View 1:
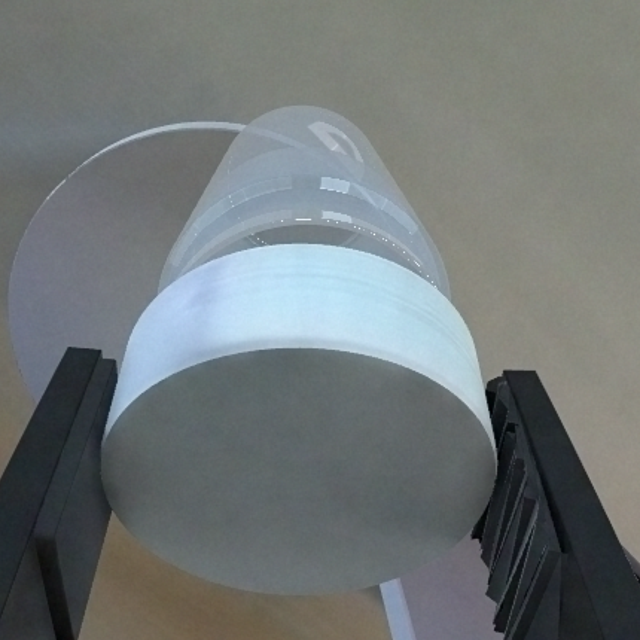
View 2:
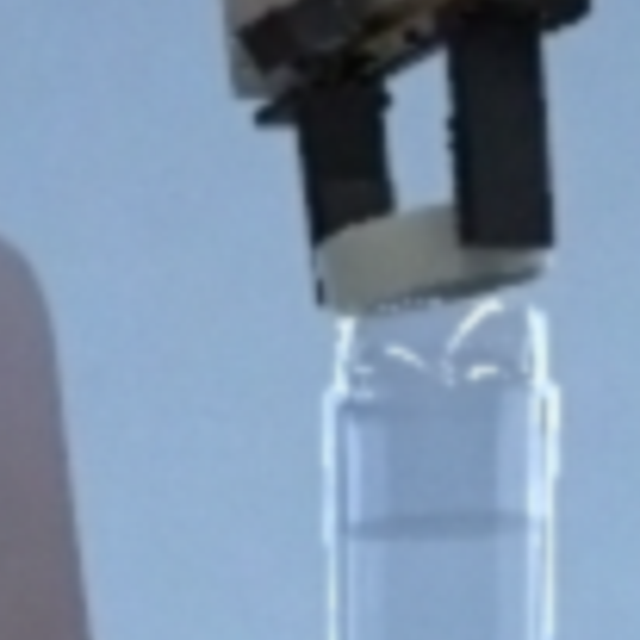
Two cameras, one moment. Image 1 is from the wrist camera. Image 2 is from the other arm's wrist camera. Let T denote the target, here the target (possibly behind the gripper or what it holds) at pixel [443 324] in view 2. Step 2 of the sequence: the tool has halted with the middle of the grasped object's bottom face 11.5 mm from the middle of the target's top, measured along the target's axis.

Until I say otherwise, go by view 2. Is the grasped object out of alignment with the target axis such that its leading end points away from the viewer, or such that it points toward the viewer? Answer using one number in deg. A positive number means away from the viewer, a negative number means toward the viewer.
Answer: 9
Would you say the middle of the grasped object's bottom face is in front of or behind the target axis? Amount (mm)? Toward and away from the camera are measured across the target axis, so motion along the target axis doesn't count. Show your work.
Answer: View 2: leading end at (442, 294), target at (443, 324)
View 1: leading end at (300, 390), target at (305, 365)
Let g be the gap along the axis, d the offset away from view 2's camera, and s the offset to the right in view 2
s ≈ -0.4 mm
In view 2 it looks 10.9 mm out along the axis: 0.97 g - 0.25 d = 10.9
In view 1 it looks -1.1 mm across the axis (right is positive): -0.76 d + 0.65 s = -1.1
Solving: g = 11.5 mm, d = 1.1 mm
Answer: 1.1 mm behind
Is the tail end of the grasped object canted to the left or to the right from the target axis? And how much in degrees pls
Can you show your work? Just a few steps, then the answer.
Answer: Leading end at (442, 294)
20 mm back along its center line: (428, 240)
If it were straight, that would be at (443, 240)
The difference has a component of 14.3 px to the left
At about 3.28 px/mm, that's 14.3 / 3.28 = 4.4 mm
Its tail end leans asin(4.4 / 20) = 13° that way, so its leading end points to the right
Answer: 13° left
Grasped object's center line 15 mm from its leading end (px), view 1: (300, 447)
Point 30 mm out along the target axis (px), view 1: (308, 442)
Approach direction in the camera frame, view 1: [0.02, -0.27, 0.96]
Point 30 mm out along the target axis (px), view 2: (444, 243)
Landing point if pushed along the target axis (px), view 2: (441, 325)
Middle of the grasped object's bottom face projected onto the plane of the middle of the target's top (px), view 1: (299, 363)
